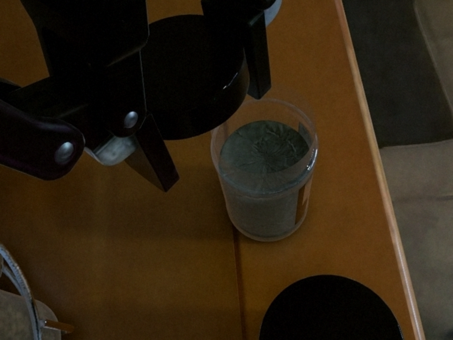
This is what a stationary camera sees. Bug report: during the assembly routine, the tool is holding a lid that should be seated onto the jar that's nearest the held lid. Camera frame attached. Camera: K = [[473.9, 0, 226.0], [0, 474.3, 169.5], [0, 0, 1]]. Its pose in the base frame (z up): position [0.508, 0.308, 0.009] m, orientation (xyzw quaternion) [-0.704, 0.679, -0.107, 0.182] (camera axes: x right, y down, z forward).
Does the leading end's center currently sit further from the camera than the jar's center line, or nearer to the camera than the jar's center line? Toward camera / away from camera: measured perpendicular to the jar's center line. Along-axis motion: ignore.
Further
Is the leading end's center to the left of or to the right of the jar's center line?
Left
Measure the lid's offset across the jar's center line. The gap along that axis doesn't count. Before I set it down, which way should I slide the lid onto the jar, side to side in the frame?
Right
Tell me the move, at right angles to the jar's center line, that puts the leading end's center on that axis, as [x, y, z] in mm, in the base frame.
[0.1, -25.7, 0.0]
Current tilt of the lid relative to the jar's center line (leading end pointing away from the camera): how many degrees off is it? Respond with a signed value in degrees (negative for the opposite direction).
-11
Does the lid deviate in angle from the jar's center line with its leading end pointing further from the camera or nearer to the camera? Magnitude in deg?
11° nearer
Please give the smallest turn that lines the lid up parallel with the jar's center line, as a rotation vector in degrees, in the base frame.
[5, -10, 0]
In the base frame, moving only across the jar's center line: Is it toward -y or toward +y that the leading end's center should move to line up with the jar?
-y
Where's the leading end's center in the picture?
(183, 87)
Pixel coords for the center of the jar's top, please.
(263, 142)
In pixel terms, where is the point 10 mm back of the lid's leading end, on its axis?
(175, 65)
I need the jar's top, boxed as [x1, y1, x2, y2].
[210, 97, 317, 192]
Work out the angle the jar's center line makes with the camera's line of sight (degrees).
27
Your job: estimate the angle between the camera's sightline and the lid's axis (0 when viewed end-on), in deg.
47
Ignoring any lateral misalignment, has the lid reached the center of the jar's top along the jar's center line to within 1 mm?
No
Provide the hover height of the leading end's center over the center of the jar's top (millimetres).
40.3
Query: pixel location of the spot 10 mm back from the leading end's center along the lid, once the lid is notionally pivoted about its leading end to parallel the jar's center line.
(177, 69)
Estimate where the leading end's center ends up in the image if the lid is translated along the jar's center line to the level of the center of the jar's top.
(200, 142)
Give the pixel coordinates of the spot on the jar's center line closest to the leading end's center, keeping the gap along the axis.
(260, 86)
